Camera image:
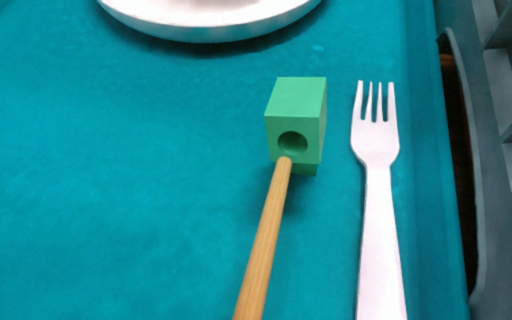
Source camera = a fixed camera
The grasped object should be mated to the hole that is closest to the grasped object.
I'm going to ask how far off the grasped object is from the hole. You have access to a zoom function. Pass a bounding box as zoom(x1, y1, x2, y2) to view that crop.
zoom(210, 90, 330, 210)
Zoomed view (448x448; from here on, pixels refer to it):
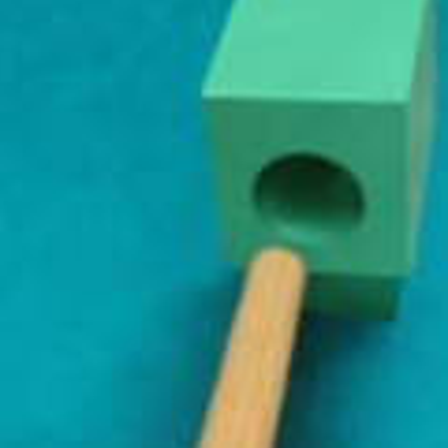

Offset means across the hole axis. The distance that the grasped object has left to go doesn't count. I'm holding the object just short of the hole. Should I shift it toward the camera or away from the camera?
I should shift it away from the camera.

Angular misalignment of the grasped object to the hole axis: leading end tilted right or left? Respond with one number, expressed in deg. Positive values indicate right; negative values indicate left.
-1

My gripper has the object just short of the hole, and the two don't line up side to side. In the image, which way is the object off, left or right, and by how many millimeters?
Left, 1 mm

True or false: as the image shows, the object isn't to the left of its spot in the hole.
False

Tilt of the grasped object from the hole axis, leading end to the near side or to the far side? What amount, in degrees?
far side, 2°

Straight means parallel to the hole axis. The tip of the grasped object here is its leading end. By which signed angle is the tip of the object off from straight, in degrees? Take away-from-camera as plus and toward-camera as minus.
+2°

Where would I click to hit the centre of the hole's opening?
[307, 199]

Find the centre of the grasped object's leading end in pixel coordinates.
[279, 265]

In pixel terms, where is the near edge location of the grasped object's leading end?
[284, 244]

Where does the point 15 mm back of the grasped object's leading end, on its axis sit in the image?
[251, 380]

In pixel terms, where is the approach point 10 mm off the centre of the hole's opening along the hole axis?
[291, 267]

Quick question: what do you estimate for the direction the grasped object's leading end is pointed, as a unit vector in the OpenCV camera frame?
[0.20, -0.62, 0.76]

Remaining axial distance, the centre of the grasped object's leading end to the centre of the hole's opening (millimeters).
12 mm

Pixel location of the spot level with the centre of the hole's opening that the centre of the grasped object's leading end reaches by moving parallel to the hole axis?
[300, 184]

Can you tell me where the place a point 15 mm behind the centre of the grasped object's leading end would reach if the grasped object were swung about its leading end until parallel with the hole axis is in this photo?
[248, 384]

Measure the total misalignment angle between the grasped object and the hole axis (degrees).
2°
